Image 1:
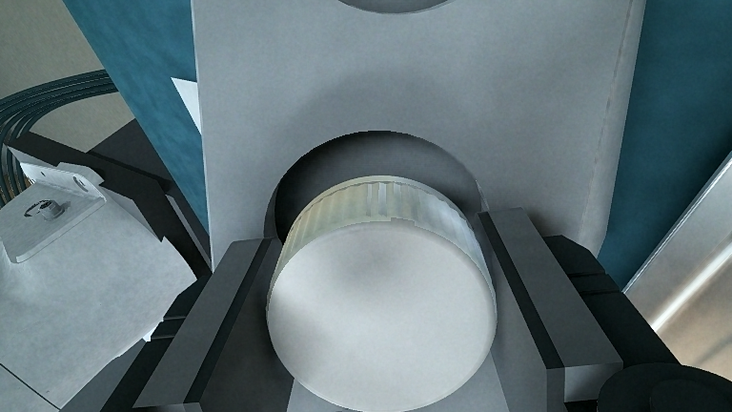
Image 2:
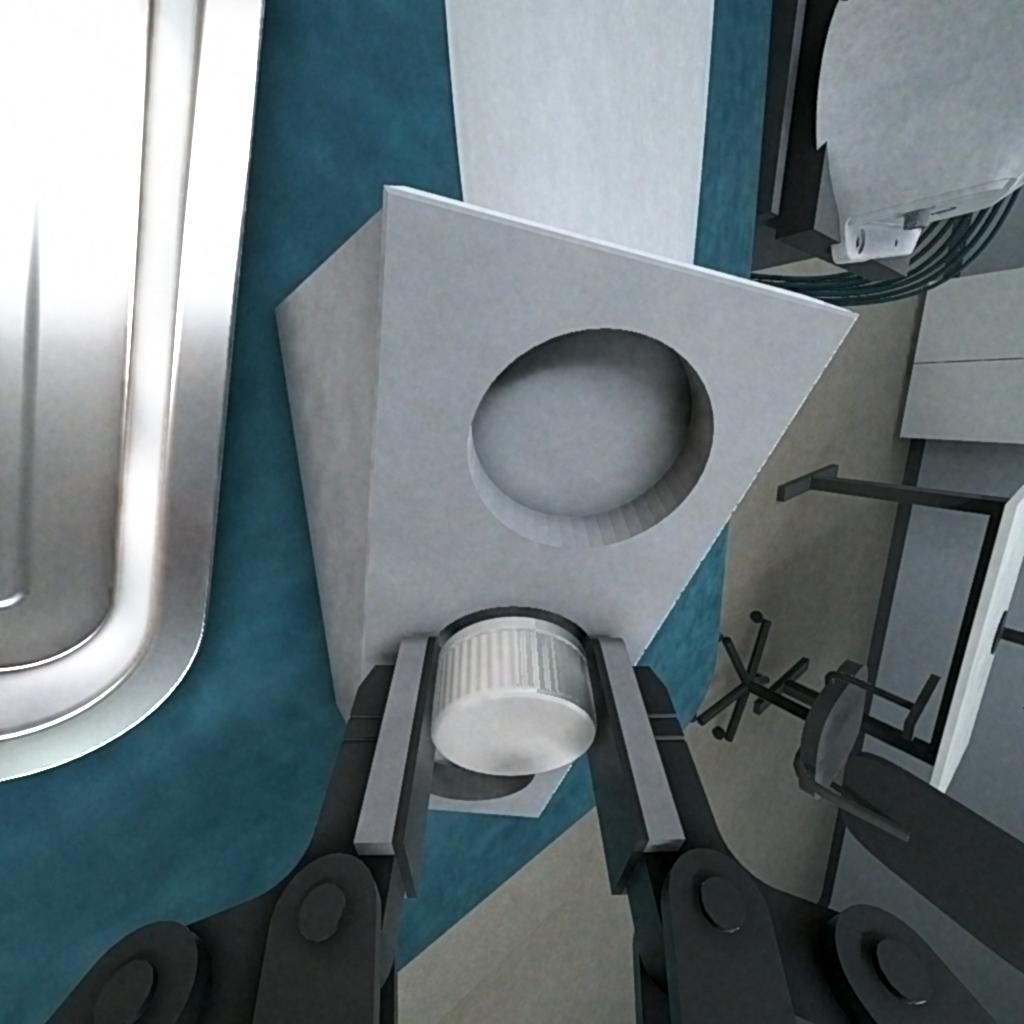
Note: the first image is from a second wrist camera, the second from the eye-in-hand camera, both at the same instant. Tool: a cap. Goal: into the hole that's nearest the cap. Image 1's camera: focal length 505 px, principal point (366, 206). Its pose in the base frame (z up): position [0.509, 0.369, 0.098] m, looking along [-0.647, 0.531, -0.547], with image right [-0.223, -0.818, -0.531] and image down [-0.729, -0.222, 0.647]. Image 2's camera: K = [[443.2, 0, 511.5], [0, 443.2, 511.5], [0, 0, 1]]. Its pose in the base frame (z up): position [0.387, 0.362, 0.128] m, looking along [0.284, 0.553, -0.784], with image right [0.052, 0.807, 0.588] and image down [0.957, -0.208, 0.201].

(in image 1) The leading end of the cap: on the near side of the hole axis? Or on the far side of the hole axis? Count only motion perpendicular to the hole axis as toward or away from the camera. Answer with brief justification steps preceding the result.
Image 1: leading end at (381, 268), hole at (377, 243)
Image 2: leading end at (512, 665), hole at (512, 663)
Let g be the gap along the axis, d the offset away from image 1's camera, and s the offset to the right in image 1
s ≈ 0.6 mm
In image 1 it looks 4.2 mm out along the axis: 0.44 g + 0.9 d - 0.01 s = 4.2
In image 2 it looks 0.4 mm out along the axis: 0.82 g - 0.57 d - 0.1 s = 0.4
Solving: g = 2.8 mm, d = 3.3 mm
Final answer: far side
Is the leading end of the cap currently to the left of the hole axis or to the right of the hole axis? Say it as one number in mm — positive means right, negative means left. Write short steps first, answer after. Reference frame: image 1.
Leading end at (381, 268), hole at (377, 243)
Gap along the axis ≈ 2.8 mm
Pushed straight in, it lands at (381, 260)
Its miss has a component of 3.3 px right
Scale that way ≈ 5.89 px/mm
Offset = 3.3 / 5.89 = 0.6 mm
Final answer: 0.6
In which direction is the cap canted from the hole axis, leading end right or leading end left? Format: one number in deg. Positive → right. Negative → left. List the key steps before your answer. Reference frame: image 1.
Leading end at (381, 268)
10 mm back along its center line: (381, 301)
If it were straight, that would be at (381, 301)
The difference has a component of 0.6 px left
At about 6.78 px/mm, that's 0.6 / 6.78 = 0.1 mm
Its back end leans asin(0.1 / 10) = 1° that way, so its leading end points right
Final answer: 1
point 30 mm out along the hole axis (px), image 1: (377, 359)
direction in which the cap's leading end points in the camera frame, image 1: [0.03, -0.37, 0.93]
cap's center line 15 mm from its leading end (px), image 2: (513, 733)
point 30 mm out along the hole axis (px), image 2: (514, 811)
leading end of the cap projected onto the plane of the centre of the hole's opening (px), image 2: (511, 654)
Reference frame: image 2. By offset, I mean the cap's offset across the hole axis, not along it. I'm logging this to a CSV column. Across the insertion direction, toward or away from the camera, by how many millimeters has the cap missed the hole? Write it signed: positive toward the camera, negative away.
3.3
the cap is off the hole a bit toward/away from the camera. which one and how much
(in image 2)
toward, 3.3 mm
